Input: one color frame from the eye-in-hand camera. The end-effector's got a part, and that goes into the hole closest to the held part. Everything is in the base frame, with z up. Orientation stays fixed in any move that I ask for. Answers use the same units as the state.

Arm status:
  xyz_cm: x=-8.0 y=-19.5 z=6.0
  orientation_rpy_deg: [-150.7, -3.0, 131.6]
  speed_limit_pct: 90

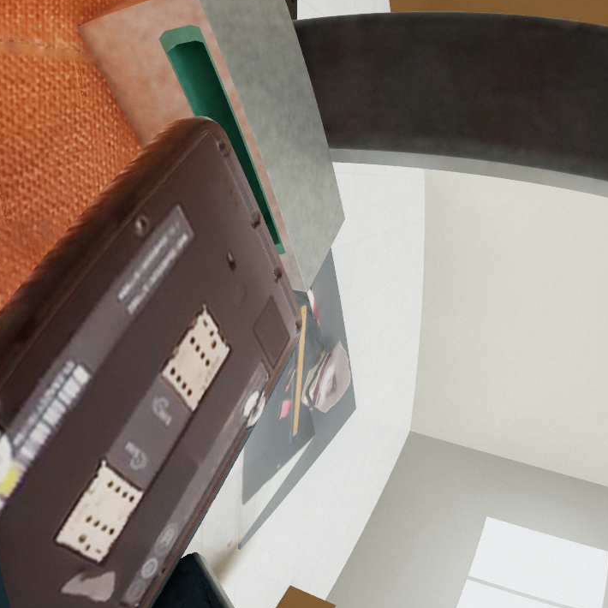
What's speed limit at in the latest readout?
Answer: 90%
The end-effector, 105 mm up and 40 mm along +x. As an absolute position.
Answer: x=-4.0 y=-19.5 z=16.5
